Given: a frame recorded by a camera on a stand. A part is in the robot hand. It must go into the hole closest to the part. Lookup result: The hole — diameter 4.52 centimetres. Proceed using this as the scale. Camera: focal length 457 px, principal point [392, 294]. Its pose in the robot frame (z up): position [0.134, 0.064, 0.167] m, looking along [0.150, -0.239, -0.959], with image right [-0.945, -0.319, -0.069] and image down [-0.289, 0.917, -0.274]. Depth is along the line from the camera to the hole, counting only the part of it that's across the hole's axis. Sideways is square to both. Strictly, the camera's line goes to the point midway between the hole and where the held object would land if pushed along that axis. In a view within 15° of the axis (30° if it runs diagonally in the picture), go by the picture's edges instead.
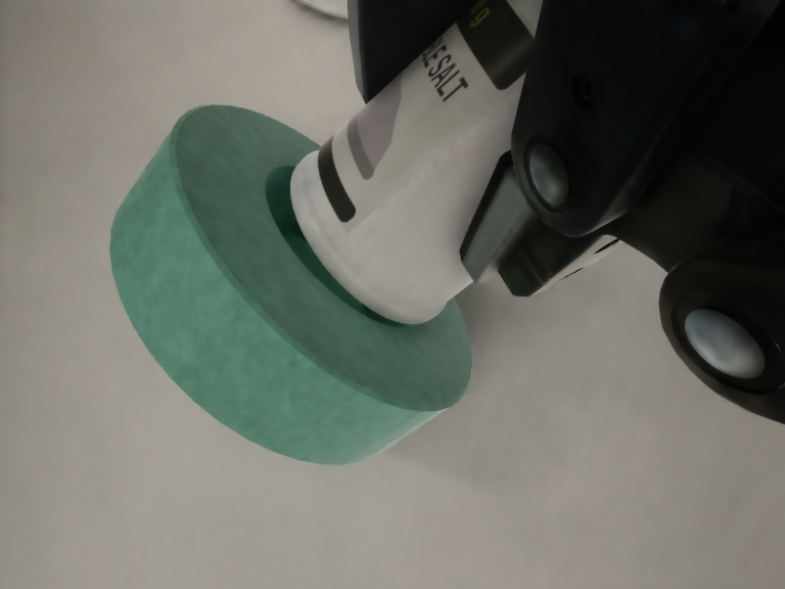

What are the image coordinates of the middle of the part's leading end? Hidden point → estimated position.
[369, 240]
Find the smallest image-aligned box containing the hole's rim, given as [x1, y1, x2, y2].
[265, 166, 423, 327]
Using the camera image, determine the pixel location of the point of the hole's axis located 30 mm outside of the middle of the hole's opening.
[454, 145]
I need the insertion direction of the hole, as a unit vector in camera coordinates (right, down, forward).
[-0.70, 0.59, 0.40]
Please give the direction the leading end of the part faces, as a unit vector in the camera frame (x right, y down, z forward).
[-0.72, 0.51, 0.48]
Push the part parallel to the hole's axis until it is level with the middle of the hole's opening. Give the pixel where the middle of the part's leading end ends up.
[362, 247]
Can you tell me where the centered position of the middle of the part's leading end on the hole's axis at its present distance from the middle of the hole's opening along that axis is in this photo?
[360, 236]
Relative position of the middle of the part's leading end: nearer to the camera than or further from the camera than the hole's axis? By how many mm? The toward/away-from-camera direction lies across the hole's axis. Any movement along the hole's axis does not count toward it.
further, 2 mm
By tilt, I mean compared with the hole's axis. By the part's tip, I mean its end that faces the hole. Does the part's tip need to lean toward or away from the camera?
It needs to lean toward the camera.
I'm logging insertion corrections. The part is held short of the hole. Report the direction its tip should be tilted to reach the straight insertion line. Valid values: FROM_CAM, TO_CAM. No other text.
TO_CAM
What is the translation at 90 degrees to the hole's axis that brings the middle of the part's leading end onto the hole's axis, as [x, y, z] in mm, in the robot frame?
[1.6, 0.7, 2.7]
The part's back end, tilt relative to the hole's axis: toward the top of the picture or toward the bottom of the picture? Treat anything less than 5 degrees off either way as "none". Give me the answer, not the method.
none
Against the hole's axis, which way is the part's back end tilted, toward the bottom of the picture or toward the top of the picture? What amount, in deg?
down, 4 degrees
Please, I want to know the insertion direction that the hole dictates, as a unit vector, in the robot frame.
[0.55, 0.67, -0.50]
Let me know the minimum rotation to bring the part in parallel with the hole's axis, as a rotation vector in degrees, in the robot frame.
[4, 0, 5]
